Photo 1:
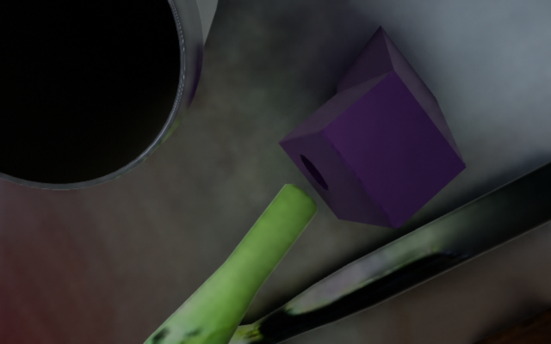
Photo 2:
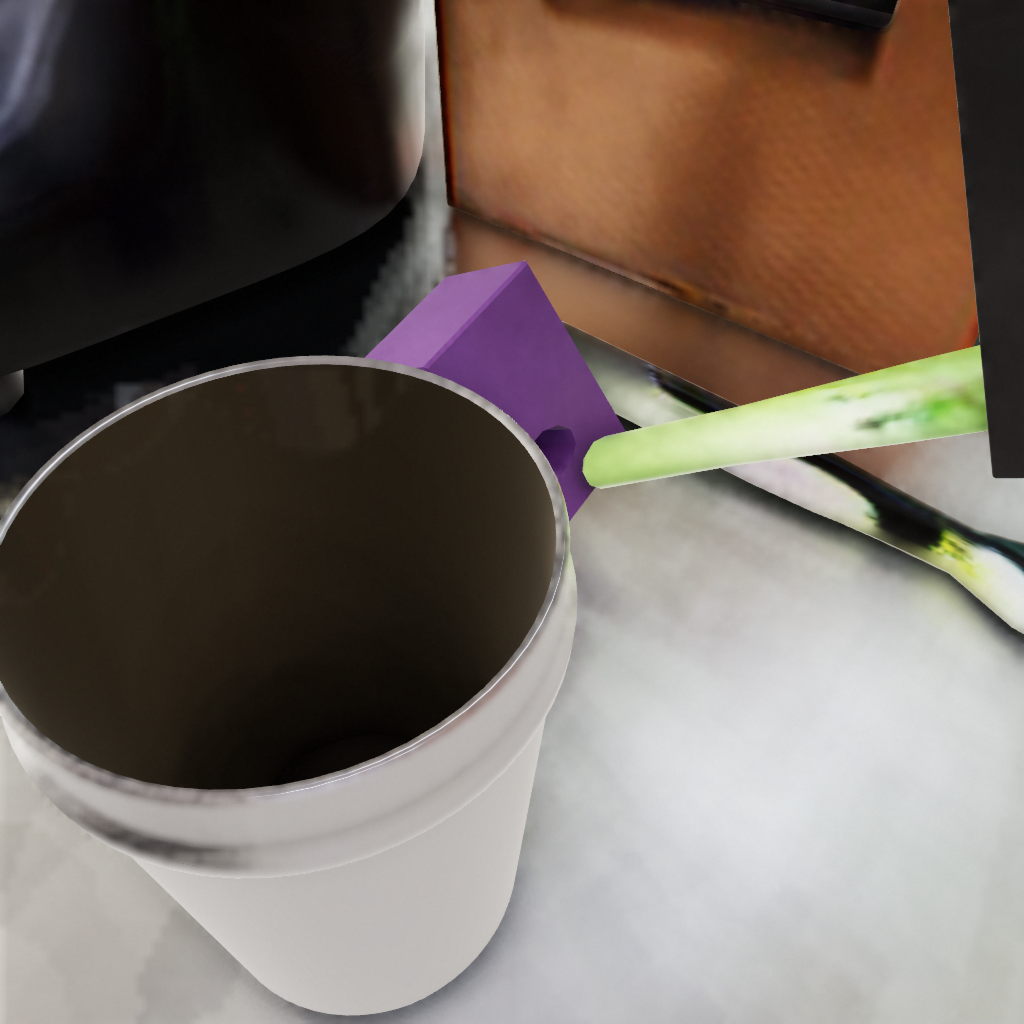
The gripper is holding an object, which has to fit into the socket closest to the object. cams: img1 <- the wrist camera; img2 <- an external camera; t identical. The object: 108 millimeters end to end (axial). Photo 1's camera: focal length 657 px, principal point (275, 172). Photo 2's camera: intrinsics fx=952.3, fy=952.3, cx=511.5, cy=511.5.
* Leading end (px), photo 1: (306, 192)
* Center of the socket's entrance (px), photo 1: (314, 172)
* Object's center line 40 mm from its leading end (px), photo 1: (212, 314)
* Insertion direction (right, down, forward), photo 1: [0.75, -0.63, 0.19]
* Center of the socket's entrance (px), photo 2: (551, 453)
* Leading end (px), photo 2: (594, 464)
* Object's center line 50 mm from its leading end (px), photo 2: (879, 407)
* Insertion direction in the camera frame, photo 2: [-0.66, -0.06, 0.75]
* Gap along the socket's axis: 3.8 mm
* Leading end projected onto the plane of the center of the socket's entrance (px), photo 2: (578, 463)
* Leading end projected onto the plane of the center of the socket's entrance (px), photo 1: (316, 183)
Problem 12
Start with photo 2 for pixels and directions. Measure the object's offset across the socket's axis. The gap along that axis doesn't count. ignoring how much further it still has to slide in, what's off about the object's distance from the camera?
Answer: it's too far
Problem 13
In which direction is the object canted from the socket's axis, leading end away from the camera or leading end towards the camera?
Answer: Towards
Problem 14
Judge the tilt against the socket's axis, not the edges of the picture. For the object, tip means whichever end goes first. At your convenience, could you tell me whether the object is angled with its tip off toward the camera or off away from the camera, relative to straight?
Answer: Toward
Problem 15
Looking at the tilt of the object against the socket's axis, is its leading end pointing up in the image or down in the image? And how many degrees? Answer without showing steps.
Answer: Down, 10 degrees
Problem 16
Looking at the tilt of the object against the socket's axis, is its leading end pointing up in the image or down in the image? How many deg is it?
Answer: Down, 10 degrees
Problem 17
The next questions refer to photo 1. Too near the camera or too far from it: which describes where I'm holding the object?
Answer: Too far from it.
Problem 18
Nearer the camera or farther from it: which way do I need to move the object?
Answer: Nearer the camera.
